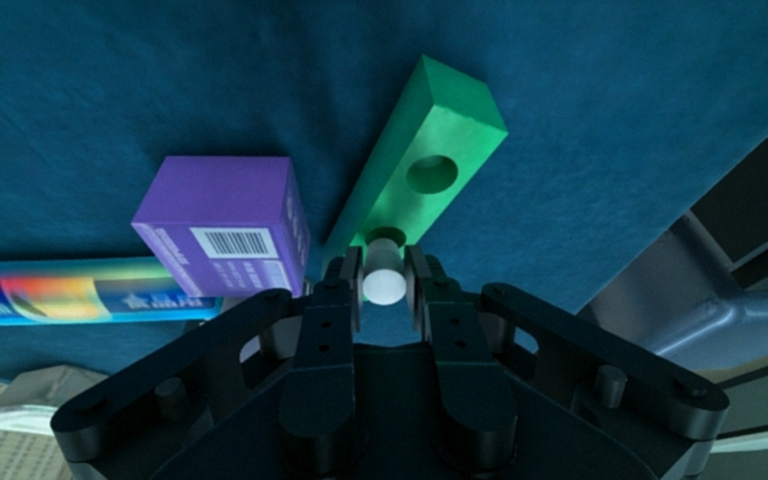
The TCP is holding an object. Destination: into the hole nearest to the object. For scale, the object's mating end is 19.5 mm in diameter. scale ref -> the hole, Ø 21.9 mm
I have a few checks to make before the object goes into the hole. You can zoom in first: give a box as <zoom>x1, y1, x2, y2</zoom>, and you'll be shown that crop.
<zoom>310, 190, 450, 330</zoom>
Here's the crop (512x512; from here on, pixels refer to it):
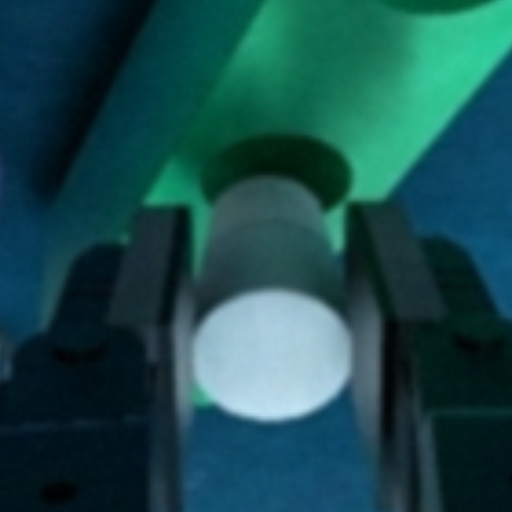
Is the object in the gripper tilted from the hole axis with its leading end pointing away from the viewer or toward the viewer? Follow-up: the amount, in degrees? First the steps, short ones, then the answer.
If it were straight, the object would be seen about 55° from end-on
It's seen about 32° from end-on
Its rear end leans 55 - 32 = 23° toward the viewer, so its leading end points away from the viewer
Final answer: 23° away
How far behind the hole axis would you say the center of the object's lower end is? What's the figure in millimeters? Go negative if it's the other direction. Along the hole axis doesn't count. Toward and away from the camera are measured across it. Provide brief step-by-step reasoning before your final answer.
Leading end at [266, 225], hole at [276, 182]
Gap along the axis ≈ 4.9 mm
Pushed straight in, it lands at [265, 197]
Its miss has a component of 14.3 px away from the viewer
Scale that way ≈ 4.18 px/mm
Offset = 14.3 / 4.18 = 3.4 mm
Final answer: 3.4
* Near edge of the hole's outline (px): [274, 133]
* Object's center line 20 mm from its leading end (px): [270, 308]
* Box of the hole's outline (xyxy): [199, 133, 353, 227]
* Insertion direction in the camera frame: [-0.05, -0.79, 0.61]
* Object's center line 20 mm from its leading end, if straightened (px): [273, 348]
